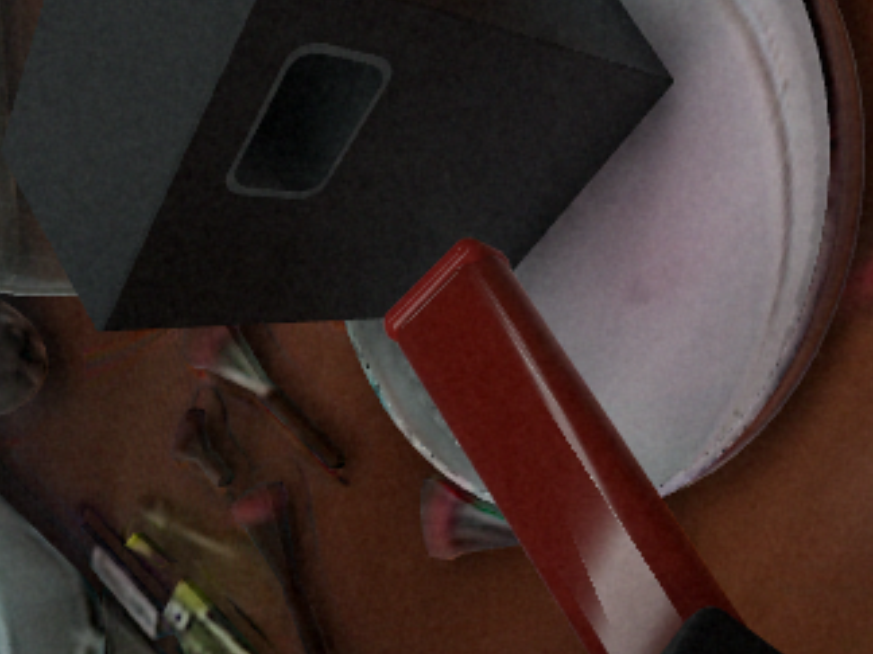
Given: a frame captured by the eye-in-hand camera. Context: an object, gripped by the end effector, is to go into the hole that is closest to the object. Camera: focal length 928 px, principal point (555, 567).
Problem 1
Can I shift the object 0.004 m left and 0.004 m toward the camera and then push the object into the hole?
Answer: No. Swing the object's tail end 3° away from the camera, pivoting on its leading end. Turn it 16° counterclockwise, as seen from its tail end. Then make that move, and guide it straight in.
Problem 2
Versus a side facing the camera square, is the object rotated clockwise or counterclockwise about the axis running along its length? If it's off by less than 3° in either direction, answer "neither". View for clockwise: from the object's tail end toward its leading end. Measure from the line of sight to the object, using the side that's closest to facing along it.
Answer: Counterclockwise
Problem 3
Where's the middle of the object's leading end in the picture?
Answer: (437, 281)
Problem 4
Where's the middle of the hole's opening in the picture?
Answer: (308, 128)
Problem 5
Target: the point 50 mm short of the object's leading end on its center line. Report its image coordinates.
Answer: (641, 601)
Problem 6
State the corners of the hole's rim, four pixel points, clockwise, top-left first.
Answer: (298, 48), (390, 68), (315, 193), (227, 186)
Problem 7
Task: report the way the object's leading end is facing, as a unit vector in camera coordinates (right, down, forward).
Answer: [-0.52, -0.83, 0.20]
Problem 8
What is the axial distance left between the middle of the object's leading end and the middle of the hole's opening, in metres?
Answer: 0.026 m
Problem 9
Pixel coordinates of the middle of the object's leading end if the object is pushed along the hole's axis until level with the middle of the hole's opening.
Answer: (345, 129)
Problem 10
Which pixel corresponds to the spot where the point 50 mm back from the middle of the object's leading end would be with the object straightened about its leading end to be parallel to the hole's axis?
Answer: (635, 607)
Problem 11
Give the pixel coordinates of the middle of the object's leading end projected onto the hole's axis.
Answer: (402, 285)
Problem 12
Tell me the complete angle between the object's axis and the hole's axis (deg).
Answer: 3°
